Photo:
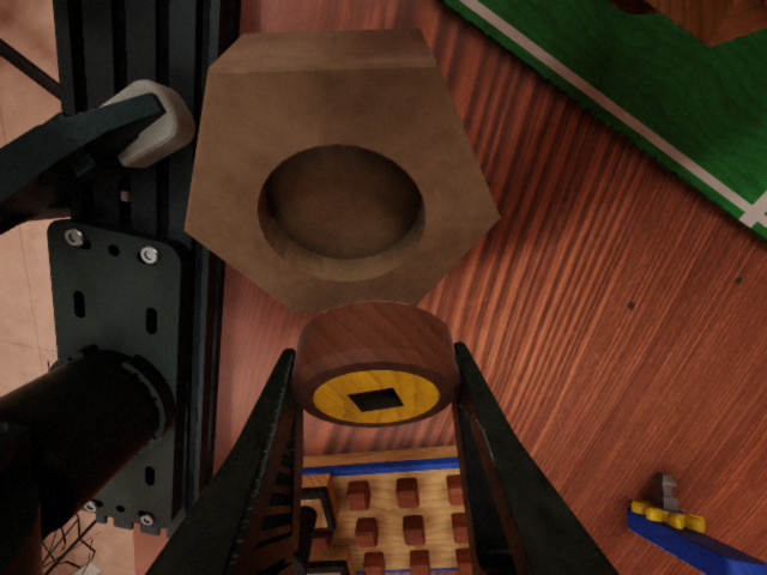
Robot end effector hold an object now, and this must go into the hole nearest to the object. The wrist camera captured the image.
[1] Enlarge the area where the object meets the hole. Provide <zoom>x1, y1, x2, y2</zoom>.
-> <zoom>190, 0, 640, 450</zoom>
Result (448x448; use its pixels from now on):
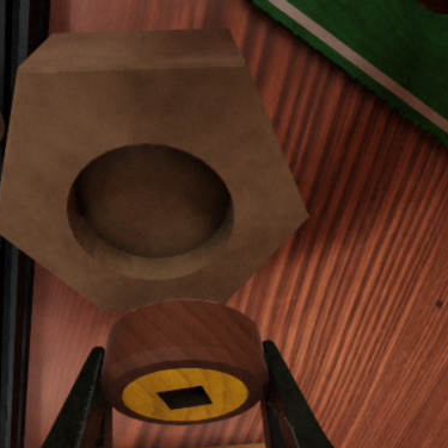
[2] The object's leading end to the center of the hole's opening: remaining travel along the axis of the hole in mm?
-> 24.4 mm
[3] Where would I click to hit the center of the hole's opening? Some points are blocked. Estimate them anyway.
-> (152,224)
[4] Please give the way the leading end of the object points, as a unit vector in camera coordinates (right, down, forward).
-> [-0.03, -0.75, 0.66]
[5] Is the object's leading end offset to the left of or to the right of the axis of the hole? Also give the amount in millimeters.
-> 10.6 mm right
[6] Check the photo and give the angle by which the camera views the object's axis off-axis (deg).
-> 57.8
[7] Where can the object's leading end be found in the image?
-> (184,341)
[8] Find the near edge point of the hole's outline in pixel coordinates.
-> (149,143)
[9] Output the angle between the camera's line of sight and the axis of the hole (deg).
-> 37.6
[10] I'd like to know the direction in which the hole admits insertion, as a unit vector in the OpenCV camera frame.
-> [-0.05, -0.74, 0.67]
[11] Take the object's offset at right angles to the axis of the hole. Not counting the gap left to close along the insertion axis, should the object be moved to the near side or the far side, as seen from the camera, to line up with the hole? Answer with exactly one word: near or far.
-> near
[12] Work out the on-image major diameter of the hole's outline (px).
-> 168
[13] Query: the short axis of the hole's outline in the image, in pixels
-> 135
